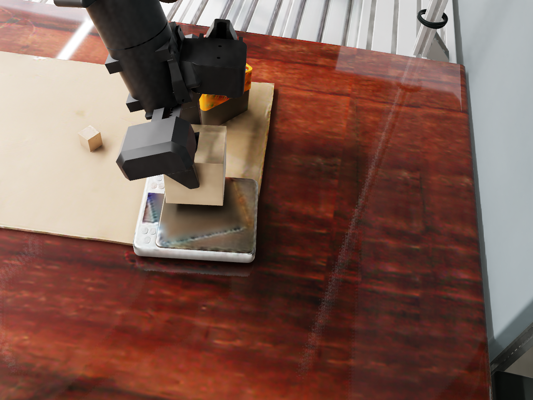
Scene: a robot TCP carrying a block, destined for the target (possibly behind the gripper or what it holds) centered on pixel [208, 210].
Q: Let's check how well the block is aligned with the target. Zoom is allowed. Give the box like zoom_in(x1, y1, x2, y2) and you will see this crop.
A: zoom_in(100, 80, 330, 310)
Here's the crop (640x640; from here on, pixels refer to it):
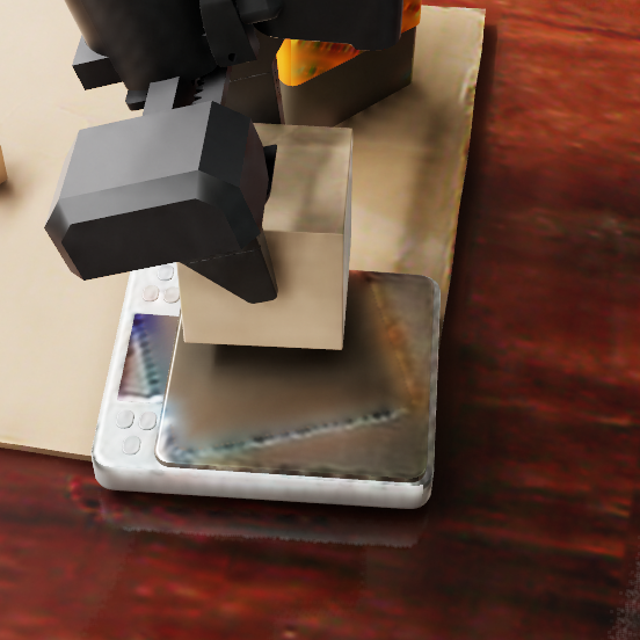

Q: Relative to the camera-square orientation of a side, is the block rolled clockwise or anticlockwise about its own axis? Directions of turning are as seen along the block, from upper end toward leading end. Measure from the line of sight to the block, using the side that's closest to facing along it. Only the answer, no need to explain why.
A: Clockwise

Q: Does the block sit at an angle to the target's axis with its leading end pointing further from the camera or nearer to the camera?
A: Nearer

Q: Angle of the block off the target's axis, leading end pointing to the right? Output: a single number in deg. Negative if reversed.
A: 0.9

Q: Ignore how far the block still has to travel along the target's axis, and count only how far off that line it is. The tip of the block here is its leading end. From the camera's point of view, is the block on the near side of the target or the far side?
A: The far side.

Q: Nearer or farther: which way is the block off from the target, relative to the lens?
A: Farther
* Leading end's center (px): (270, 291)
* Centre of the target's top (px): (301, 361)
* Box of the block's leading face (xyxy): [184, 236, 351, 350]
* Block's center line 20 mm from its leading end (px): (269, 254)
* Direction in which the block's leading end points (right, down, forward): [-0.07, 0.69, 0.72]
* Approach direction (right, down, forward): [-0.09, 0.63, 0.77]
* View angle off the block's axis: 45.2°
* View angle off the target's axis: 38.1°
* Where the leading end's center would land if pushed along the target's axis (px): (271, 308)
